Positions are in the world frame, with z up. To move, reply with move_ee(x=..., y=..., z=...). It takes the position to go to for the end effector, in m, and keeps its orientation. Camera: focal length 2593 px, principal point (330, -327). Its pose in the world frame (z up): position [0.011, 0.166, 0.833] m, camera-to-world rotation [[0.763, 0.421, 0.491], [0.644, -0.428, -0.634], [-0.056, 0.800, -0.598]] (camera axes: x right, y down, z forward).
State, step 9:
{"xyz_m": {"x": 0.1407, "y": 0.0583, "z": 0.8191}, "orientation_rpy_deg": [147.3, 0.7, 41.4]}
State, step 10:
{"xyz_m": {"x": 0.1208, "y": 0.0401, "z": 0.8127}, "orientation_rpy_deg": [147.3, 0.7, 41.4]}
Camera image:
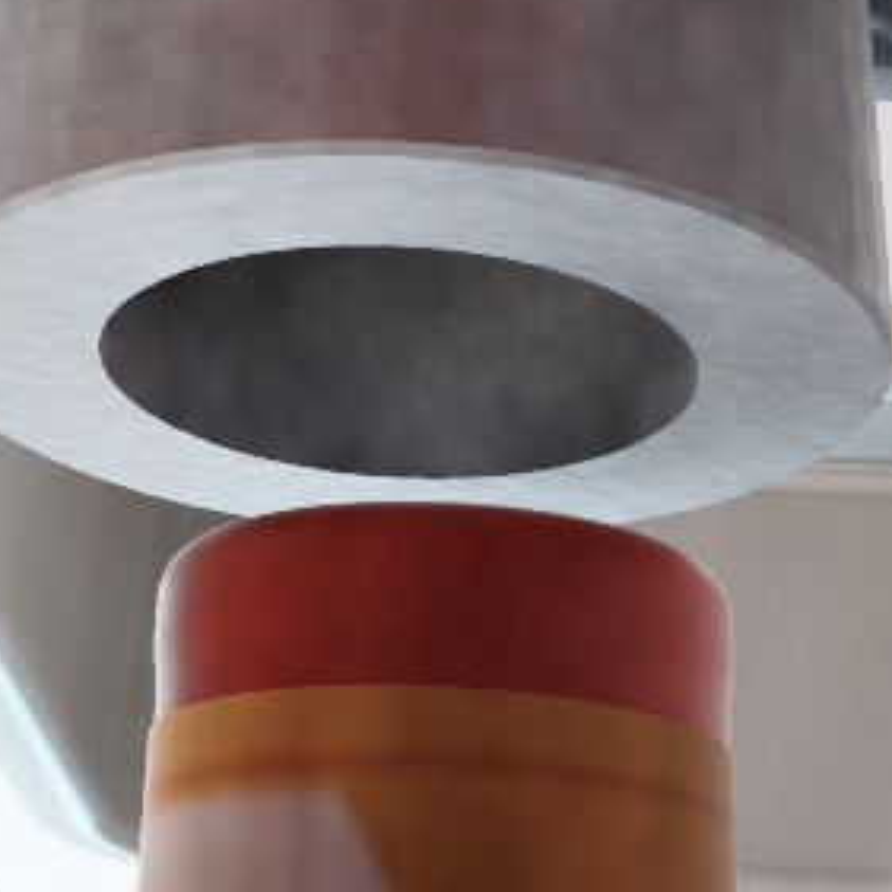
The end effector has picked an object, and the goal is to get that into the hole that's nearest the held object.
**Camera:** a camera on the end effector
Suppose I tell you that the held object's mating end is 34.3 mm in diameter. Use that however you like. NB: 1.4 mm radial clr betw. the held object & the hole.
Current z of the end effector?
0.8127

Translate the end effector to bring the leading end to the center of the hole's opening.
move_ee(x=0.1158, y=0.0407, z=0.8020)

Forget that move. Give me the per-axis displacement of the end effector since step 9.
{"x": -0.0199, "y": -0.0182, "z": -0.0064}
